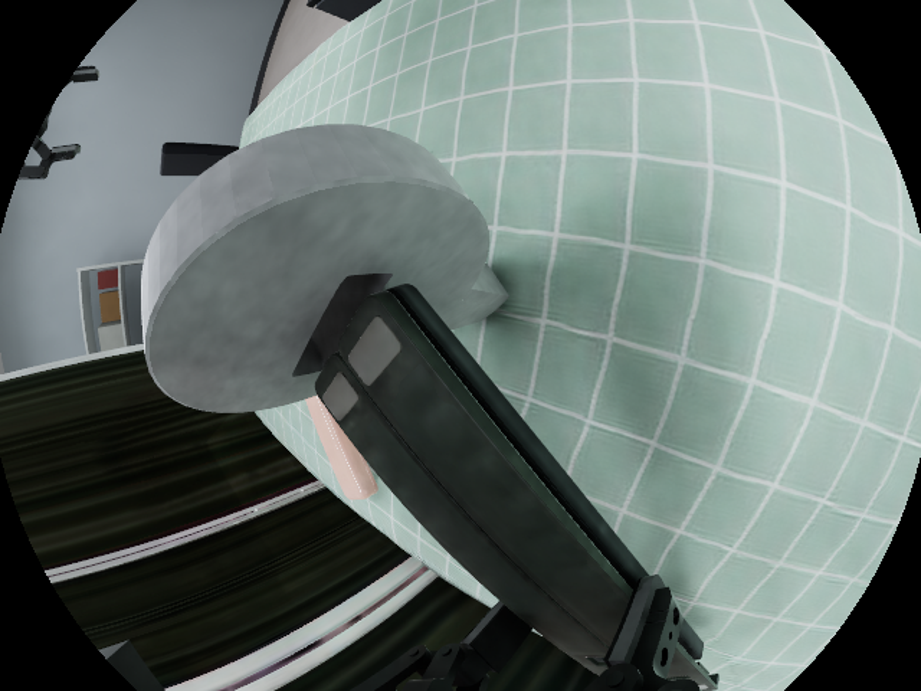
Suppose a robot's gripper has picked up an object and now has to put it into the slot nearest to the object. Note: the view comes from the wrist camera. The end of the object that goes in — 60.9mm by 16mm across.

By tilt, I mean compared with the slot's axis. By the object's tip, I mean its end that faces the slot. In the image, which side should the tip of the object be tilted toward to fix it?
Right

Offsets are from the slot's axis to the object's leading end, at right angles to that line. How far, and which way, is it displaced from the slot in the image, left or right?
4.7 mm right

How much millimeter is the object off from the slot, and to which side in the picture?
4.7 mm to the right

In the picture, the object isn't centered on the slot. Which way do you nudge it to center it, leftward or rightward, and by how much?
Leftward, 4.7 mm

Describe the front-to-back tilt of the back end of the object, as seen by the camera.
Leaning away from the camera

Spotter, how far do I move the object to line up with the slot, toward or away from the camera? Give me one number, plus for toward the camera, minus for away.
-3.5 mm

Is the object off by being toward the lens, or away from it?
Toward the lens, 3.5 mm.

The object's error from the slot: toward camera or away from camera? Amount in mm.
Toward camera, 3.5 mm.
